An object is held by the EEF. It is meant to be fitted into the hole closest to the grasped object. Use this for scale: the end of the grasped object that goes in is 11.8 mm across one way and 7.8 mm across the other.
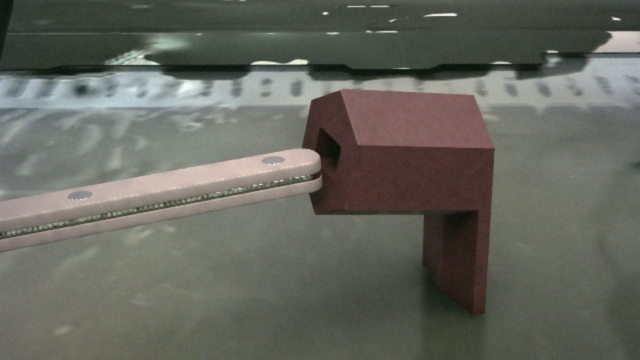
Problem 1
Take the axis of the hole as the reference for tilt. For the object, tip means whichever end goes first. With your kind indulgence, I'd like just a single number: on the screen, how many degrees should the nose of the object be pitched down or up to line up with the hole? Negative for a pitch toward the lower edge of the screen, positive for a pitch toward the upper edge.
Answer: -10.5°
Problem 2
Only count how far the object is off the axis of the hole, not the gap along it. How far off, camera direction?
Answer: 1 mm too far from the camera.
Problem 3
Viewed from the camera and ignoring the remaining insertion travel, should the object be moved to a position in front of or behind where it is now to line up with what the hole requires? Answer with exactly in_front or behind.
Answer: in_front
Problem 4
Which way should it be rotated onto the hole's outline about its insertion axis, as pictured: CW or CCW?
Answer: CW
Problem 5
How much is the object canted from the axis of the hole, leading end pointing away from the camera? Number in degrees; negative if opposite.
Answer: -5.6
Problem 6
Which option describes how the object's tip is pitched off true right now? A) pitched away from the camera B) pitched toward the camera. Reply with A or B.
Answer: B
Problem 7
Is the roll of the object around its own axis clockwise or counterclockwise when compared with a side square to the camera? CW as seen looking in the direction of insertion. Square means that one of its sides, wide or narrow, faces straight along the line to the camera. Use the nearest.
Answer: clockwise
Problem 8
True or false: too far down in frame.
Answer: True
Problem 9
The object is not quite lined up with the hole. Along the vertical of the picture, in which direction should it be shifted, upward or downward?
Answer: Upward
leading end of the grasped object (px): (319, 167)
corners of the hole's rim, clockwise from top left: (320, 125), (341, 146), (334, 181), (313, 159)
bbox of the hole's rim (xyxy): [313, 125, 341, 181]
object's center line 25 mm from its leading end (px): (218, 185)
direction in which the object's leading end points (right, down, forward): [0.93, -0.17, 0.33]
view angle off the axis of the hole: 64.3 degrees
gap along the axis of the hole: 1 mm
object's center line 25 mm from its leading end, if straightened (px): (220, 165)
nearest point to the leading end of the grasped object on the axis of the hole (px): (322, 153)
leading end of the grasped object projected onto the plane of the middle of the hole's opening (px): (324, 167)
